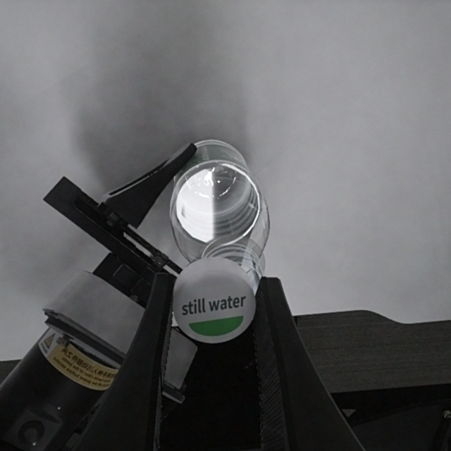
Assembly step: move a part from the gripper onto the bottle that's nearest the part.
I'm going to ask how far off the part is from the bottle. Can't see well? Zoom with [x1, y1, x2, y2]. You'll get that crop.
[140, 220, 330, 410]
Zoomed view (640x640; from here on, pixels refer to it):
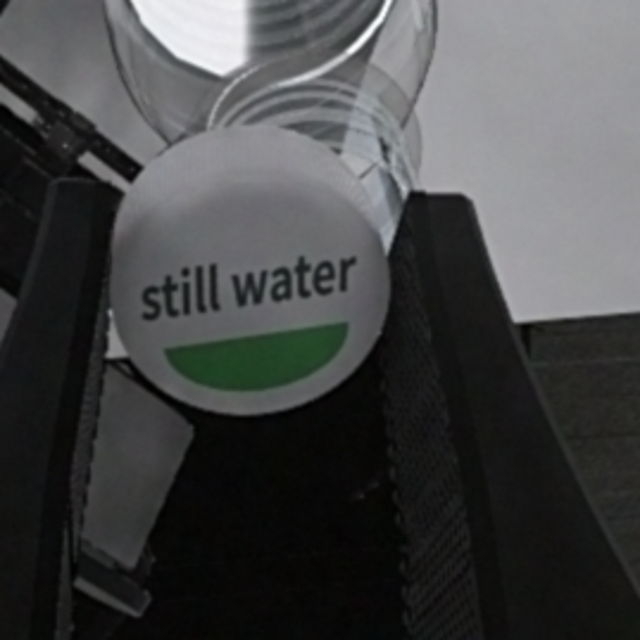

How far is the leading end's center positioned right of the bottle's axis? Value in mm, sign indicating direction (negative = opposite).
-9

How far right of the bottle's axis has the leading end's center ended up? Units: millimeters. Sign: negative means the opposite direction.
-9

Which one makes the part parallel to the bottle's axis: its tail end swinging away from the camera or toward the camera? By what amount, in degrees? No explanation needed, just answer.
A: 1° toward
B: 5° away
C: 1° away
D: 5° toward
B

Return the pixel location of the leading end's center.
(246,245)

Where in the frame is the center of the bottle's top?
(317,230)

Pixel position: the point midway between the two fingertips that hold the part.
(252,237)

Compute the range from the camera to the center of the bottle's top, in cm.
14.6 cm

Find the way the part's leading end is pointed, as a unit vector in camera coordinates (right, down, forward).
[-0.08, -0.32, 0.94]

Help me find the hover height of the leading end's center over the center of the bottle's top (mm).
2 mm

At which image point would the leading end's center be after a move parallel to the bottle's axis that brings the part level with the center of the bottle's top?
(245,235)

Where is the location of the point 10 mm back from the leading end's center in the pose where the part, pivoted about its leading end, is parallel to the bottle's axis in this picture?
(252,296)

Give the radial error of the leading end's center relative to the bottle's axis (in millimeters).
9 mm
